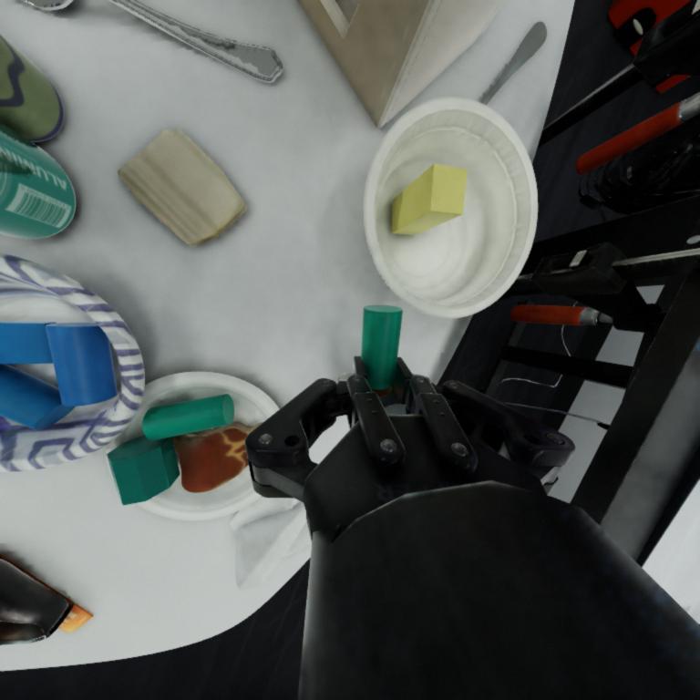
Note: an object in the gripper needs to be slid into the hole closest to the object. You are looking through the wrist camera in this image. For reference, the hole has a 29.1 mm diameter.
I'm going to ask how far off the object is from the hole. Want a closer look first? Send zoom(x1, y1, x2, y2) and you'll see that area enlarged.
zoom(320, 300, 460, 440)
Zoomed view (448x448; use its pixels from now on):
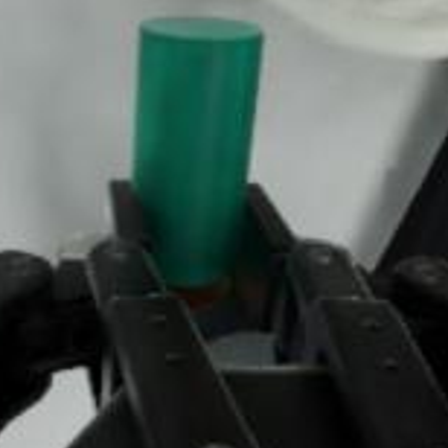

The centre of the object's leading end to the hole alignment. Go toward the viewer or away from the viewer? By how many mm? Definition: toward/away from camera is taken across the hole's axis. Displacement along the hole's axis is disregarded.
away, 0.2 mm

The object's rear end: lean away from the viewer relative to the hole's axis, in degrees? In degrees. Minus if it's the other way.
6

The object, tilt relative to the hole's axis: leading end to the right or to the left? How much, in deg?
left, 1 deg

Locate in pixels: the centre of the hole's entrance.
(173, 272)

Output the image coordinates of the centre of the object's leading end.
(182, 257)

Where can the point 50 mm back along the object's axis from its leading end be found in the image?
(197, 67)

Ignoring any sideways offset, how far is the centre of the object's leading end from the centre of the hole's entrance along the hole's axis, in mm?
5.1 mm

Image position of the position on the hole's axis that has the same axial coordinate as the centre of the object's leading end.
(174, 256)

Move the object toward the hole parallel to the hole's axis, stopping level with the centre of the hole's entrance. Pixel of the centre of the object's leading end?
(181, 273)
